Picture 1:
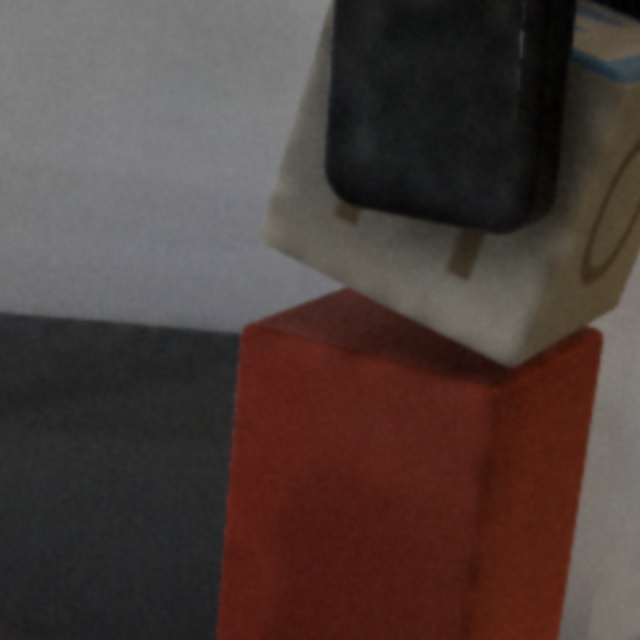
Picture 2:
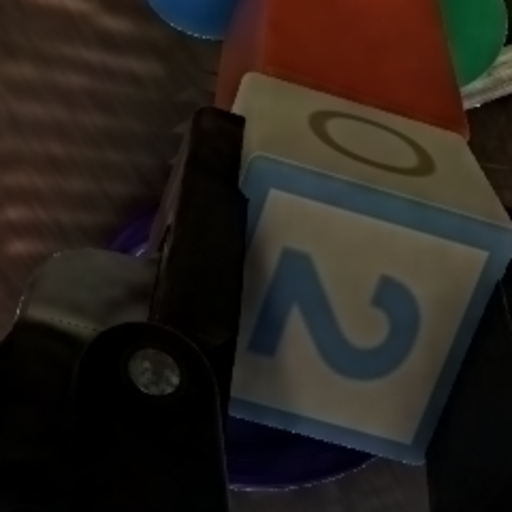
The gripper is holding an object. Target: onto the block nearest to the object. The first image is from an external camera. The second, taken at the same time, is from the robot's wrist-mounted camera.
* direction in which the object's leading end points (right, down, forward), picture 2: [-0.03, -0.26, 0.97]
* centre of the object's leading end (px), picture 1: (443, 279)
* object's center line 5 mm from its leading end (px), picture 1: (459, 236)
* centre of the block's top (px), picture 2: (330, 187)
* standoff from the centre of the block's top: 4.8 mm
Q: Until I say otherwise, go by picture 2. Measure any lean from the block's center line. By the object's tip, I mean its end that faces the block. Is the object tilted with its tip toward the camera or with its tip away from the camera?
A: It's tilted 12° with its tip away from the camera.
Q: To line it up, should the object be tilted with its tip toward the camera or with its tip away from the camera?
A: Tilt it 12° with its tip toward the camera.
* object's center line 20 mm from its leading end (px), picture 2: (333, 274)
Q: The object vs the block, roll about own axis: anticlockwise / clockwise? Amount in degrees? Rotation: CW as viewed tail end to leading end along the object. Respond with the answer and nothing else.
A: anticlockwise, 1°
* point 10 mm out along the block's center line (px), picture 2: (331, 232)
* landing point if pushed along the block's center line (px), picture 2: (318, 182)
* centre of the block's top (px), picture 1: (430, 325)
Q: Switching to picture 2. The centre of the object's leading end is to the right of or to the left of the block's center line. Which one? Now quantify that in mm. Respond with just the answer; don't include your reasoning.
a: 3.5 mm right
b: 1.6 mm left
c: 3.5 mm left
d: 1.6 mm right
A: b
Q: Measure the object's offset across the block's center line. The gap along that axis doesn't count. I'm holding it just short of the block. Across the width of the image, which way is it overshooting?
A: To the left.
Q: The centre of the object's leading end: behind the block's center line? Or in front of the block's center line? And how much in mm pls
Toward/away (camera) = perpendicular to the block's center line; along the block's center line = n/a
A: in front, 0.8 mm
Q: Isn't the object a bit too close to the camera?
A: Yes
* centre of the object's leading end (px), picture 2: (318, 203)
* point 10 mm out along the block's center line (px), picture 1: (440, 233)
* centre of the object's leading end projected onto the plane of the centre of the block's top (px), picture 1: (438, 322)
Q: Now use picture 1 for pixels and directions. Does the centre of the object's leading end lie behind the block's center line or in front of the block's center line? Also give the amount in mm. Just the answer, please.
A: behind, 1.6 mm
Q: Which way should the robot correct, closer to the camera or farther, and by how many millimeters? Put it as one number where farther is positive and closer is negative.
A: -1.6 mm
